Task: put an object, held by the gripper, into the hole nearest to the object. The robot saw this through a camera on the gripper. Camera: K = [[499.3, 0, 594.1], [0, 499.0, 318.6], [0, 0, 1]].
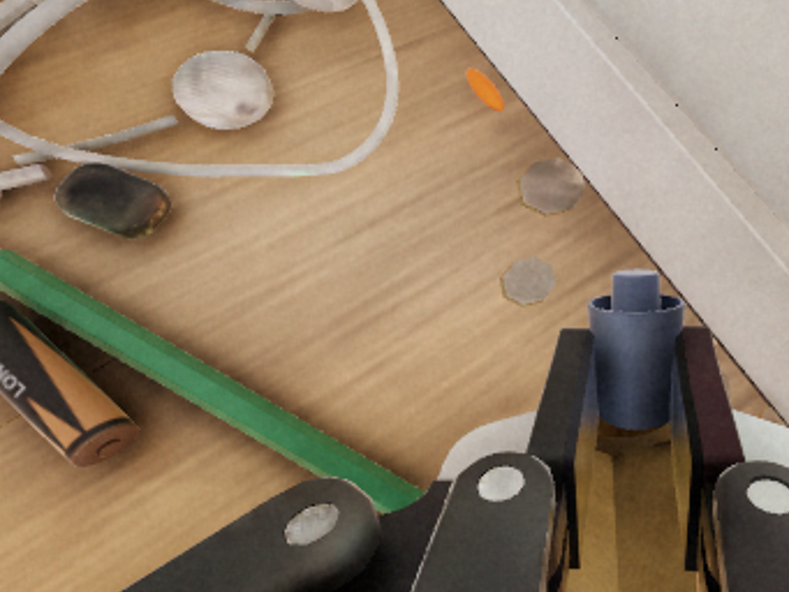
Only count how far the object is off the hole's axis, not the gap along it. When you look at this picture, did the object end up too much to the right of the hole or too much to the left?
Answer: right
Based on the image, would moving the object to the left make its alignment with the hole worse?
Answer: No
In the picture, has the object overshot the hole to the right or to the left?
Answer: It has overshot to the right.
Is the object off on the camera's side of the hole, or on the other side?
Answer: the camera's side
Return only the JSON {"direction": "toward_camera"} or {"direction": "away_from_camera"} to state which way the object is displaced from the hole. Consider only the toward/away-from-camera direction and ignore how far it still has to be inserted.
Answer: {"direction": "toward_camera"}
